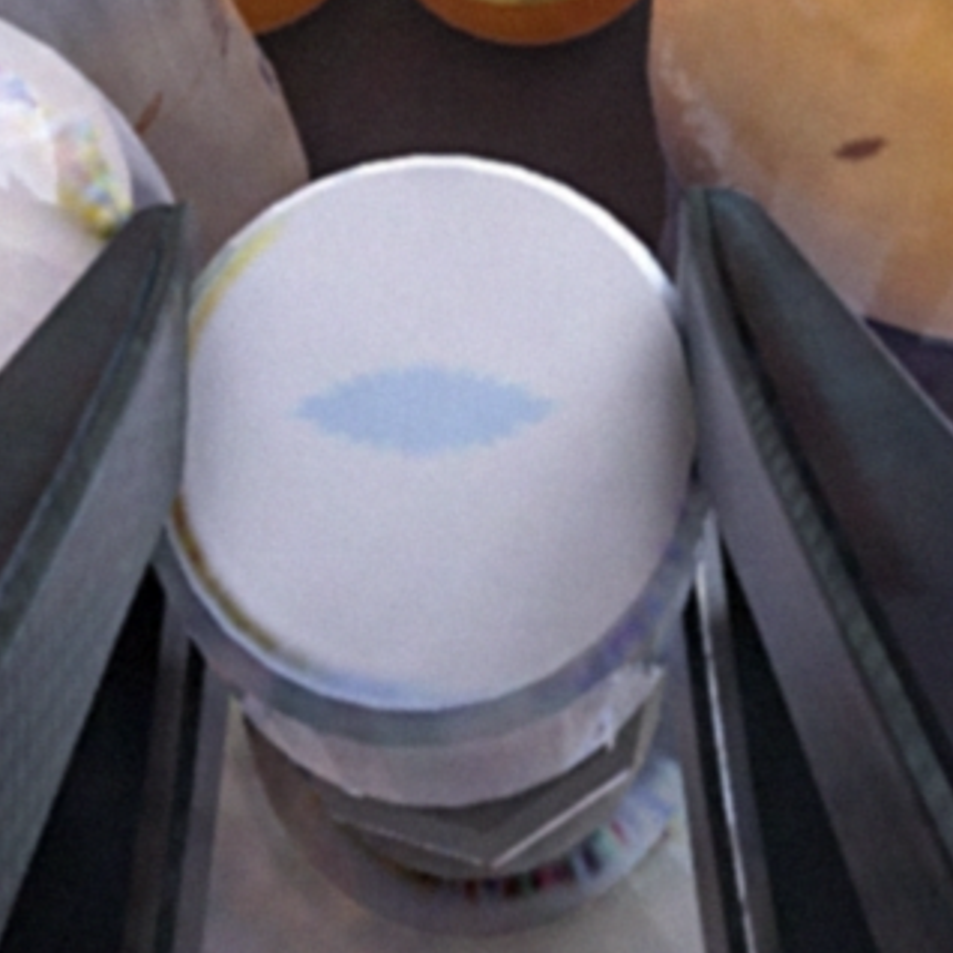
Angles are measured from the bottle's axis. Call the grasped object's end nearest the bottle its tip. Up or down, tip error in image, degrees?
Down 5.1°

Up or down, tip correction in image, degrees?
Up 5.1°

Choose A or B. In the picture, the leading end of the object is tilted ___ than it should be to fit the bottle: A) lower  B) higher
A

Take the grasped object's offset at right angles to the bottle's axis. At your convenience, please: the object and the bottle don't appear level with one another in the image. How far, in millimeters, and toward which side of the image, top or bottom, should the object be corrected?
Toward the bottom, 5.0 mm

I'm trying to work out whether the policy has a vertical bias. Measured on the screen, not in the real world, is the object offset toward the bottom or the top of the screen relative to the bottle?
Top

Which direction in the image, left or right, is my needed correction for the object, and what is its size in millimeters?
Right, 1.1 mm

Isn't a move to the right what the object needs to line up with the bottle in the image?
Yes
